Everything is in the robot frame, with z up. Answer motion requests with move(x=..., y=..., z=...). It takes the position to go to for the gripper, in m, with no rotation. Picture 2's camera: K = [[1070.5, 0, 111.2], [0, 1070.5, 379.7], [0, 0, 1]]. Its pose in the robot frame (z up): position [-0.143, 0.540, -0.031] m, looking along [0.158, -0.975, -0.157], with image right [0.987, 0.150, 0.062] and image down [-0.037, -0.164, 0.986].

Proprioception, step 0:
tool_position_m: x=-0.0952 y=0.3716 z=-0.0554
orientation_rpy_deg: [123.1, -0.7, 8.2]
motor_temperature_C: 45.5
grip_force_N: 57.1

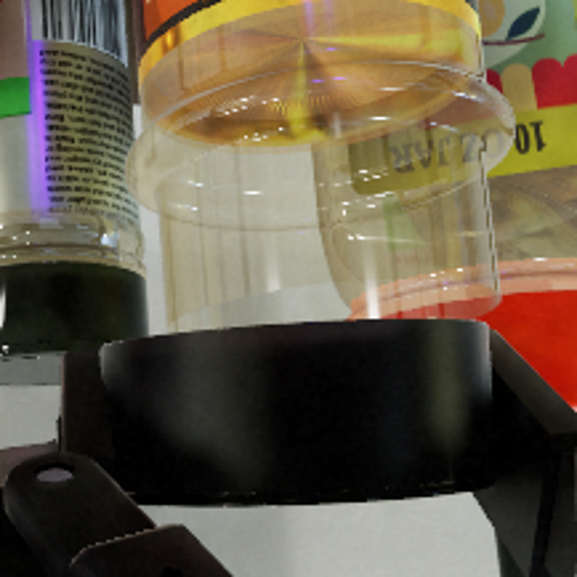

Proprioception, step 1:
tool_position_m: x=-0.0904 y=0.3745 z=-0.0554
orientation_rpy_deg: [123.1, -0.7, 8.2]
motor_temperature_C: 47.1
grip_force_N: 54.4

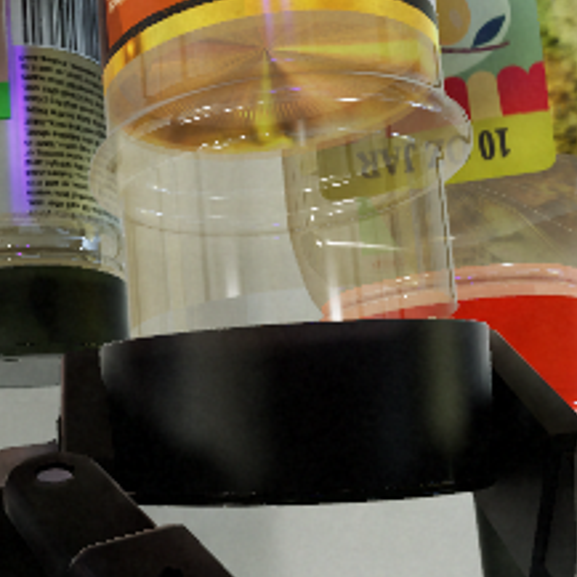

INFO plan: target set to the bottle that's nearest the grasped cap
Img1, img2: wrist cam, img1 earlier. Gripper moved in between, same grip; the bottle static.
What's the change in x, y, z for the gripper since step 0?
x=0.0048 y=0.0029 z=0.0000
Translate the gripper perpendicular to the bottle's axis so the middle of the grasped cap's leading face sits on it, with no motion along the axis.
move(x=-0.0911, y=0.3779, z=-0.0554)
